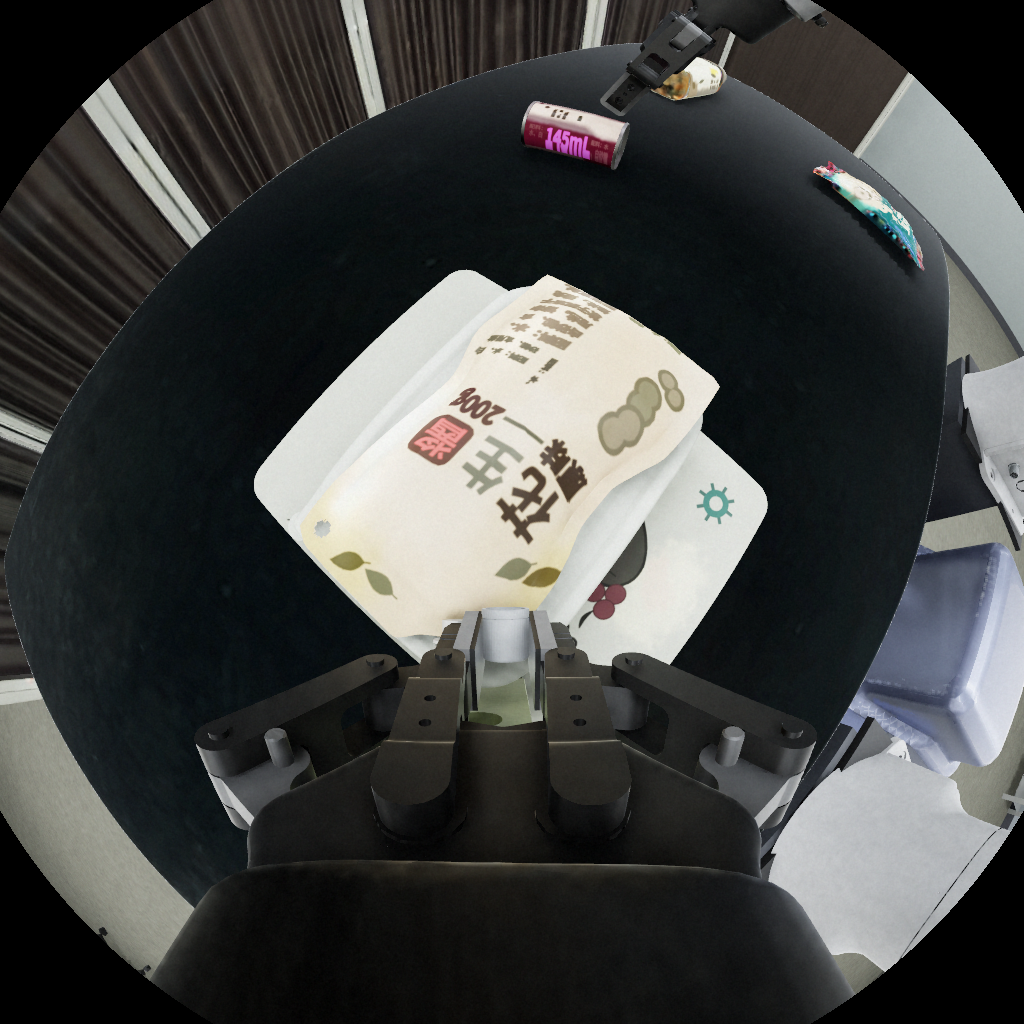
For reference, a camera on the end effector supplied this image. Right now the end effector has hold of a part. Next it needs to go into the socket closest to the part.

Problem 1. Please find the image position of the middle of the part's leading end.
[506, 658]
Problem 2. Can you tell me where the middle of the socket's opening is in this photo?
[477, 719]
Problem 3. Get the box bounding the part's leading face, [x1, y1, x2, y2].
[482, 654, 529, 663]
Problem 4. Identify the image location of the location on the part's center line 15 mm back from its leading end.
[505, 619]
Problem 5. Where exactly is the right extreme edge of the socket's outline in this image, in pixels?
[502, 719]
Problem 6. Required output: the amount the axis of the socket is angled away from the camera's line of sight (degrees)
71°
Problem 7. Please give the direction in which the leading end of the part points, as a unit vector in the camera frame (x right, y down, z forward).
[0.01, 0.99, -0.16]
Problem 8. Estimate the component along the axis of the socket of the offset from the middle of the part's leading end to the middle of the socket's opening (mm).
23 mm
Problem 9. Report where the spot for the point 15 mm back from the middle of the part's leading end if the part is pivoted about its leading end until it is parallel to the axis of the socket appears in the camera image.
[505, 618]
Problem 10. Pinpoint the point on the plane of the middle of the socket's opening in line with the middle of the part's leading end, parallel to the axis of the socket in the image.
[506, 716]
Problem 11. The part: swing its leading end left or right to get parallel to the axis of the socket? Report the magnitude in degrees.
0°
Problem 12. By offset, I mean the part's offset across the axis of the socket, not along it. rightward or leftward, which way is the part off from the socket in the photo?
rightward
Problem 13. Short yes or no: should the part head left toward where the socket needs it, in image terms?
Yes
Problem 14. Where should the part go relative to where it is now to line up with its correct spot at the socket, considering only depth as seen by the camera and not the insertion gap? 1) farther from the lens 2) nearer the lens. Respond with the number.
2
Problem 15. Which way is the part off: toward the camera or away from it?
Away from the camera, 3 mm.
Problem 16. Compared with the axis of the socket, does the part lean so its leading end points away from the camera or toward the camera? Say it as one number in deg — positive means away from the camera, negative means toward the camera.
1
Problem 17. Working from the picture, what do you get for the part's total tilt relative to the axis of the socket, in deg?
1°
